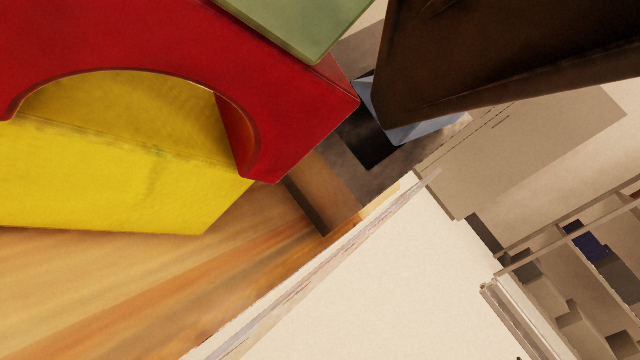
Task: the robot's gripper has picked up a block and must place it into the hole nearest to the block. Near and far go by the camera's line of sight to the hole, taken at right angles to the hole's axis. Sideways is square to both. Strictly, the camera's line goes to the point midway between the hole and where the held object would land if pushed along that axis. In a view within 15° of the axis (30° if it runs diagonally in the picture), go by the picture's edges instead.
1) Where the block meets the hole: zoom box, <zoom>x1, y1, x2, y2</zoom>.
<zoom>220, 0, 510, 290</zoom>
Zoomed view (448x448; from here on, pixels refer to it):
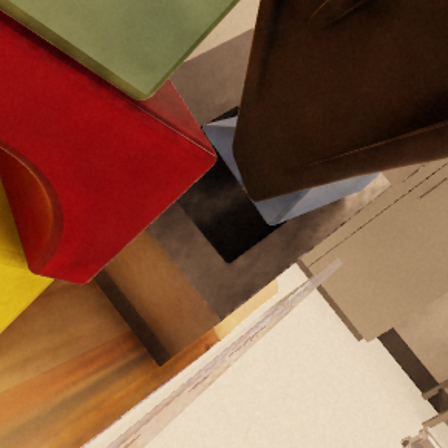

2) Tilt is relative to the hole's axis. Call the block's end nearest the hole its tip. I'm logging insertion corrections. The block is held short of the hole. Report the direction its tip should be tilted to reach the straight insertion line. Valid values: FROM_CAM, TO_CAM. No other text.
FROM_CAM

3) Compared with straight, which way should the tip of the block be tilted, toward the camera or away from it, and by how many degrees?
Away from the camera, 8.4°

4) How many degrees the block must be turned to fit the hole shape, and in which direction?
10.2° counterclockwise

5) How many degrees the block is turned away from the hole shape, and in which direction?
10.2° clockwise

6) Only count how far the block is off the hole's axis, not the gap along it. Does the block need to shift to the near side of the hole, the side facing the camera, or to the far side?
near

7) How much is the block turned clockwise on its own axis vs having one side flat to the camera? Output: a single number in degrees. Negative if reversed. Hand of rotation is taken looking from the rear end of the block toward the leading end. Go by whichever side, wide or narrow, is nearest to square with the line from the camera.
24.3
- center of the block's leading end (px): [281, 161]
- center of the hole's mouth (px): [233, 179]
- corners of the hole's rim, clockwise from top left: [142, 159], [239, 104], [318, 198], [227, 265]
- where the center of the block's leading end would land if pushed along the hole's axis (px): [275, 168]
